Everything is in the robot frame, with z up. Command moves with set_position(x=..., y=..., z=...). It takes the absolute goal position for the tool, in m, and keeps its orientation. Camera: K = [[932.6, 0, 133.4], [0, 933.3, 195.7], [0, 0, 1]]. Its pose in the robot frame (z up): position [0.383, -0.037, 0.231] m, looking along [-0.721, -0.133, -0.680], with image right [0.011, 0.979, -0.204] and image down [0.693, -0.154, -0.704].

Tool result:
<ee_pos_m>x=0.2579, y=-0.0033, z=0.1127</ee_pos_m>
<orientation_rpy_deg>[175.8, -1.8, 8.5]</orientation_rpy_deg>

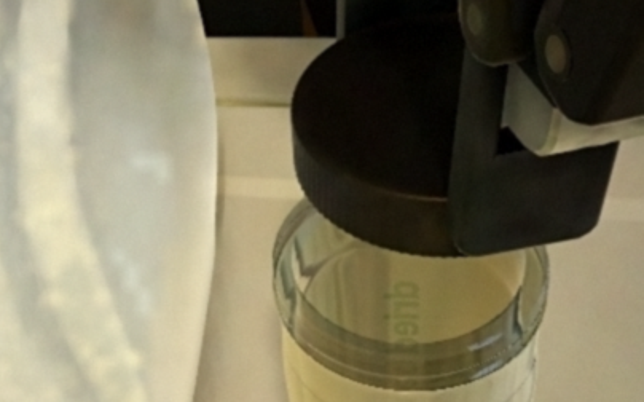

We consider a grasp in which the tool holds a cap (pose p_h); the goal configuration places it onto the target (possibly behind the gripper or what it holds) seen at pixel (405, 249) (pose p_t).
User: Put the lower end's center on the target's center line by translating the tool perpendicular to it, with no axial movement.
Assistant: set_position(x=0.2755, y=-0.0131, z=0.1127)
